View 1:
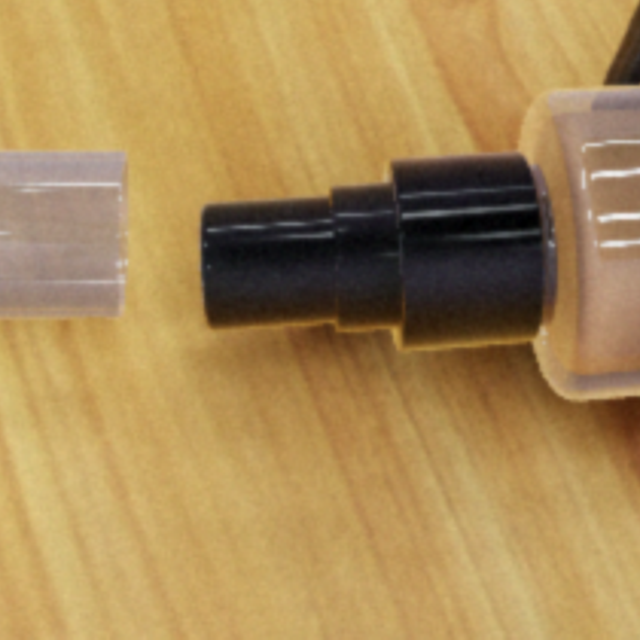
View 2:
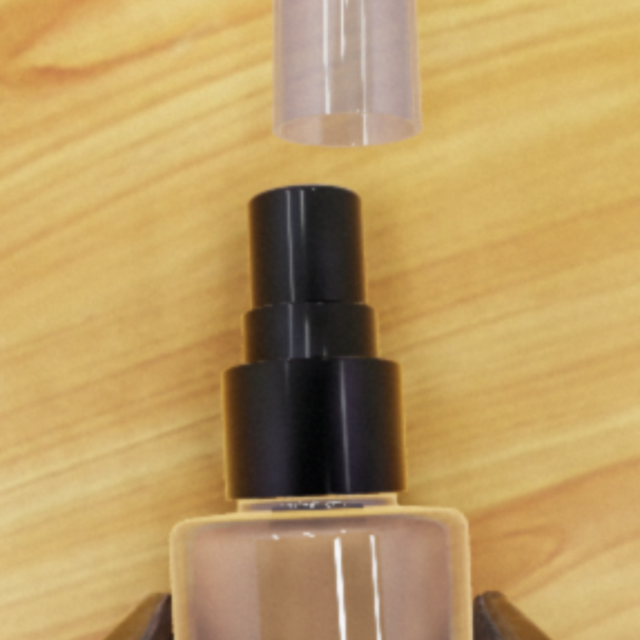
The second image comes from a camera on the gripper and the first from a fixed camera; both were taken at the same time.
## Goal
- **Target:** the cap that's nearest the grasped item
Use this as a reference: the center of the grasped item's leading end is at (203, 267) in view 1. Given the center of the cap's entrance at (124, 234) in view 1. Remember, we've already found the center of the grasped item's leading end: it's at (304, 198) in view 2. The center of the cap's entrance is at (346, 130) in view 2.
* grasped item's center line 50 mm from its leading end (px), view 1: (626, 238)
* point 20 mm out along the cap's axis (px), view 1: (296, 233)
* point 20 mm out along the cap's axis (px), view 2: (350, 283)
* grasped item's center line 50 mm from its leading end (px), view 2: (321, 597)
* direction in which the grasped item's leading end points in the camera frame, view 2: [-0.04, -1.00, 0.07]
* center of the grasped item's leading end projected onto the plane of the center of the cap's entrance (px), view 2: (303, 128)
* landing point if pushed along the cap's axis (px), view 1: (121, 267)
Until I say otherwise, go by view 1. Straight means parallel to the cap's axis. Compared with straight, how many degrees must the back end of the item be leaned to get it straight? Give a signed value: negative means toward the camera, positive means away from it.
+3°
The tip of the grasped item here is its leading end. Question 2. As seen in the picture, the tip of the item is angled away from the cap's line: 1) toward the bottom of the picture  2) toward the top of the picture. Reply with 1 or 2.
1
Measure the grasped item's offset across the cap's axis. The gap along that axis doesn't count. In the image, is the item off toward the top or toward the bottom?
Bottom
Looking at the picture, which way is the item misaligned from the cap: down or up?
Down
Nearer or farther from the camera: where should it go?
farther
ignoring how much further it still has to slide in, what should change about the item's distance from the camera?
make it farther
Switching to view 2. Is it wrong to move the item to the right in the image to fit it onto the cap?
No
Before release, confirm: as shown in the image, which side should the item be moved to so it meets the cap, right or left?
Right
